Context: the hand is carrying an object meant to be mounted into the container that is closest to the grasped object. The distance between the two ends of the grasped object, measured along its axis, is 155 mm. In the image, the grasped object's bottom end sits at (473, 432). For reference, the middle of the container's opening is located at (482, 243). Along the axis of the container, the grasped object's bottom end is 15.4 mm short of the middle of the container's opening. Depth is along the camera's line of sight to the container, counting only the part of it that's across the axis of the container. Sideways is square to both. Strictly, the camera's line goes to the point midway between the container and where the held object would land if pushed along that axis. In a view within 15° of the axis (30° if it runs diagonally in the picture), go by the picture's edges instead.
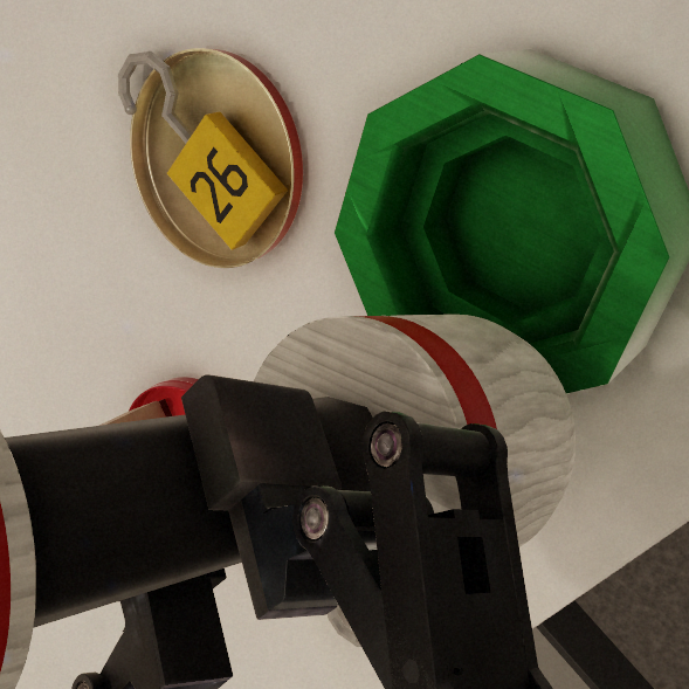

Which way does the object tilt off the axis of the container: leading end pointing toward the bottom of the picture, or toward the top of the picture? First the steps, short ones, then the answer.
Leading end at (473, 432)
50 mm back along its center line: (326, 464)
If it were straight, that would be at (345, 538)
The difference has a component of 73.0 px toward the top of the picture
At about 5.71 px/mm, that's 73.0 / 5.71 = 12.8 mm
Its rear end leans asin(12.8 / 50) = 15° that way, so its leading end points toward the bottom of the picture
So: down
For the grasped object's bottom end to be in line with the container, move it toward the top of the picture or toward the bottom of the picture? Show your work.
Leading end at (473, 432), container at (482, 243)
Gap along the axis ≈ 15.4 mm
Pushed straight in, it lands at (503, 407)
Its miss has a component of 149.3 px toward the bottom of the picture
Scale that way ≈ 4.37 px/mm
Offset = 149.3 / 4.37 = 34.2 mm
So: up
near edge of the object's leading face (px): (563, 383)
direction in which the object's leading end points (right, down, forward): [0.63, -0.01, 0.78]
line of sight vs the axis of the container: 29°
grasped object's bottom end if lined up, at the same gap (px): (449, 258)
